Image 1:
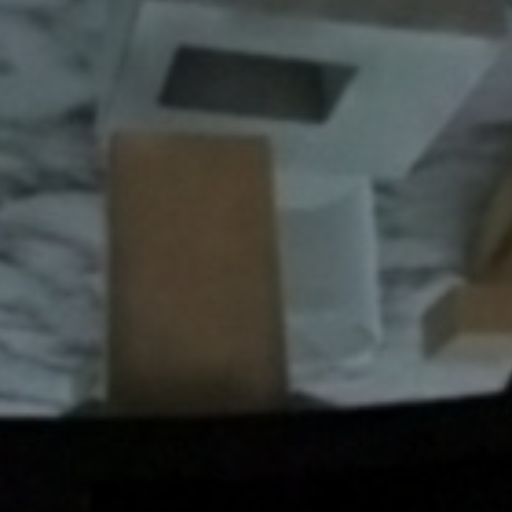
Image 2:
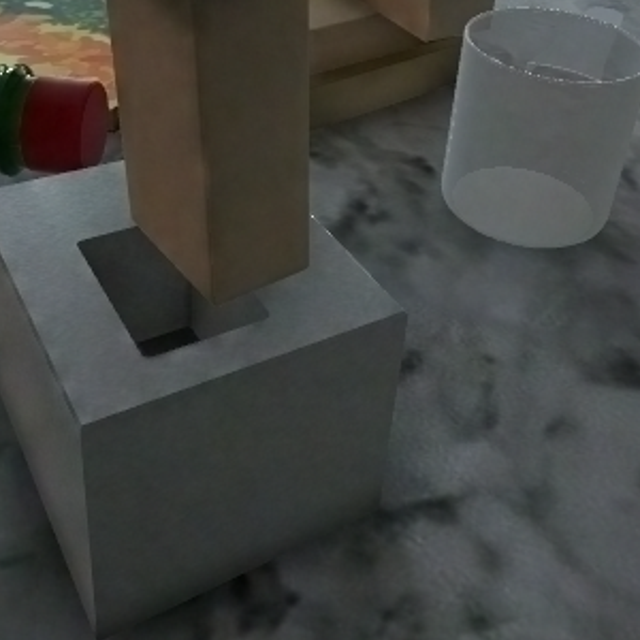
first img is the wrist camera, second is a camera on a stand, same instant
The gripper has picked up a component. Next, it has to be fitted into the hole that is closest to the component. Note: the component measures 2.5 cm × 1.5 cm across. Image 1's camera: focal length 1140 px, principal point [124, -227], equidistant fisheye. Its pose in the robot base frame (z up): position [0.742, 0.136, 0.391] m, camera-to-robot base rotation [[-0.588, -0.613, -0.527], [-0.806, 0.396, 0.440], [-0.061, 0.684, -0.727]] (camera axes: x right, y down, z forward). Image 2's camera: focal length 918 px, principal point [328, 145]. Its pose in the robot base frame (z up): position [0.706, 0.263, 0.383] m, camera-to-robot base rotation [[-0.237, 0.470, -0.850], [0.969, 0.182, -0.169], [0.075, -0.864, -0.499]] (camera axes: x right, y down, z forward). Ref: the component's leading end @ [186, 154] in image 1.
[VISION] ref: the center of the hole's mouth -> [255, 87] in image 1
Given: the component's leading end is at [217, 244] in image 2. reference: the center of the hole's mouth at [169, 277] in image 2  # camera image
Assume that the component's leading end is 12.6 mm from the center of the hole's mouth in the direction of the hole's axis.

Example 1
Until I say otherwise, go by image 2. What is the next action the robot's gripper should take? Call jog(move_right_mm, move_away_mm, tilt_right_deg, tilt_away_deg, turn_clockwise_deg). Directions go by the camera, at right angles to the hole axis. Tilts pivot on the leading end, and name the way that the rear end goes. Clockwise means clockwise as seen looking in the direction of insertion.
jog(-6.9, 8.6, 4, -1, 5)

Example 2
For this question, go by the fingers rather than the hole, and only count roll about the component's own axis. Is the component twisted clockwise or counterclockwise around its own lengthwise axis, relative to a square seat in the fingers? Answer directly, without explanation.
Clockwise
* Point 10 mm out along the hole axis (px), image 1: [255, 139]
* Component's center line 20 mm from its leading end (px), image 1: [189, 267]
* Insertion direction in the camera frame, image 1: [0.06, -0.68, 0.73]
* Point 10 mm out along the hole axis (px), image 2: [169, 224]
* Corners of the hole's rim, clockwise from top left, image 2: [75, 241], [190, 212], [272, 316], [144, 359]
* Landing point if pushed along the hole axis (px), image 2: [215, 313]
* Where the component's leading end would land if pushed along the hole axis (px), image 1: [188, 88]

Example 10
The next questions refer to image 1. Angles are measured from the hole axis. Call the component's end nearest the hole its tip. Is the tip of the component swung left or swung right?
It's swung left.

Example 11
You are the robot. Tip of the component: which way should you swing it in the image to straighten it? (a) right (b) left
a

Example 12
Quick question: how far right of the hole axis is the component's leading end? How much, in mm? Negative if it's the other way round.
-11.0

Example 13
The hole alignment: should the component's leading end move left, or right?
Right
